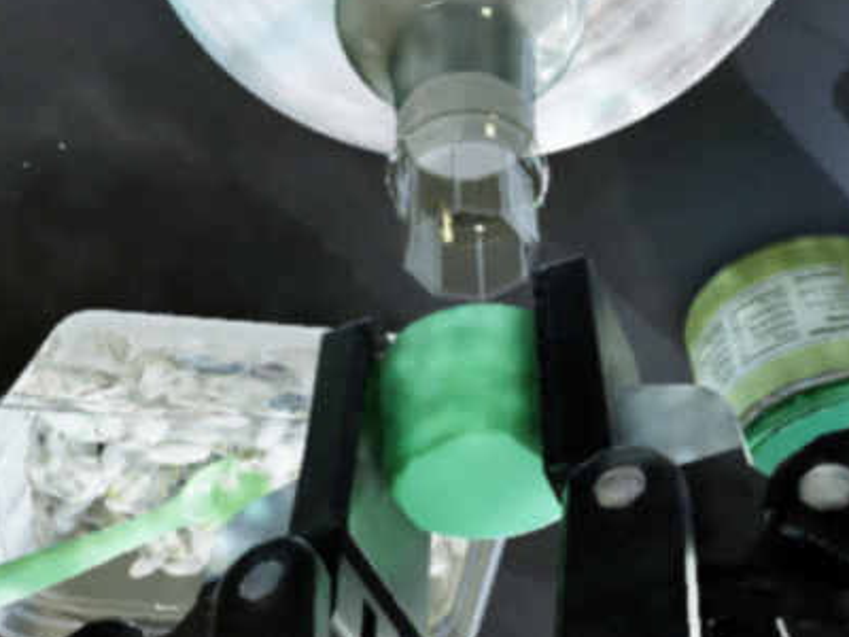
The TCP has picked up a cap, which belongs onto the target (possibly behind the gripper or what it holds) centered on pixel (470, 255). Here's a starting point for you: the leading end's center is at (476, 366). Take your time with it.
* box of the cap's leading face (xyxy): [380, 301, 572, 423]
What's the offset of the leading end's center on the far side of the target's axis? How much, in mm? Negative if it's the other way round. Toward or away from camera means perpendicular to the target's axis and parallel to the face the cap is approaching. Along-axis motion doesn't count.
-3.6
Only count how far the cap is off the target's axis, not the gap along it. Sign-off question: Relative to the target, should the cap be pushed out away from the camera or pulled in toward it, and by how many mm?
Out away from the camera, 3.6 mm
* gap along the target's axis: 24.9 mm
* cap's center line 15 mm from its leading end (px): (487, 463)
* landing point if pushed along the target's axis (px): (471, 237)
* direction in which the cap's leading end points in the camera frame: [-0.05, -0.70, 0.71]
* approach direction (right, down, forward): [0.00, -0.67, 0.74]
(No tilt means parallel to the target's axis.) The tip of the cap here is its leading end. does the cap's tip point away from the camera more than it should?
no
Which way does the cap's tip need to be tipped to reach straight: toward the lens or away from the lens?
Away from the lens, by 2.7°.
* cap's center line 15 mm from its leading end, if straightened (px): (480, 460)
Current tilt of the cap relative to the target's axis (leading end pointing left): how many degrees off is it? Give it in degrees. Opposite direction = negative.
2.8
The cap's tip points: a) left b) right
a
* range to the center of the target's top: 17.3 cm
